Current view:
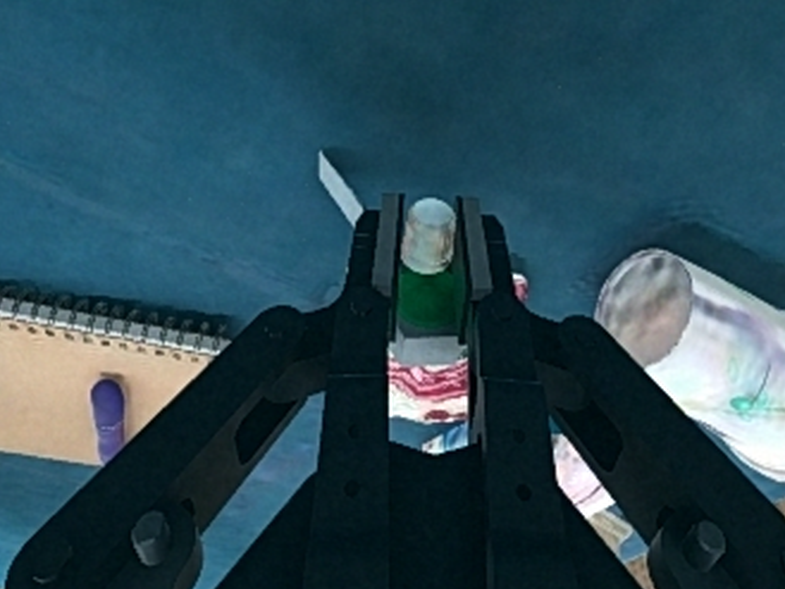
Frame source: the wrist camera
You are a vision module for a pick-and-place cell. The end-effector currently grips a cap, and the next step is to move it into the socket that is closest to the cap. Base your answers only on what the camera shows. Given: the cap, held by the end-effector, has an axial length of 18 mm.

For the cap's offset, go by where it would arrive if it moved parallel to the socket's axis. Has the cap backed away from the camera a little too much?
Yes
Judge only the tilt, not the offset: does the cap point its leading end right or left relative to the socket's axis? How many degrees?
0°
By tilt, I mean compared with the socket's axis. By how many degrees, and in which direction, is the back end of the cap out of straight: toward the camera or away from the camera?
5°, away from the camera
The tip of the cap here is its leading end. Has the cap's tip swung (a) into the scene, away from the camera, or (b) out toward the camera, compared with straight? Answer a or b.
b
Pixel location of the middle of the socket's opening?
(429, 292)
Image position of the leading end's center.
(426, 254)
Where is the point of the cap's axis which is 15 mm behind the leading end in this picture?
(432, 218)
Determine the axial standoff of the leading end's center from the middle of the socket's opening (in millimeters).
6.6 mm
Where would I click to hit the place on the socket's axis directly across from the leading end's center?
(431, 279)
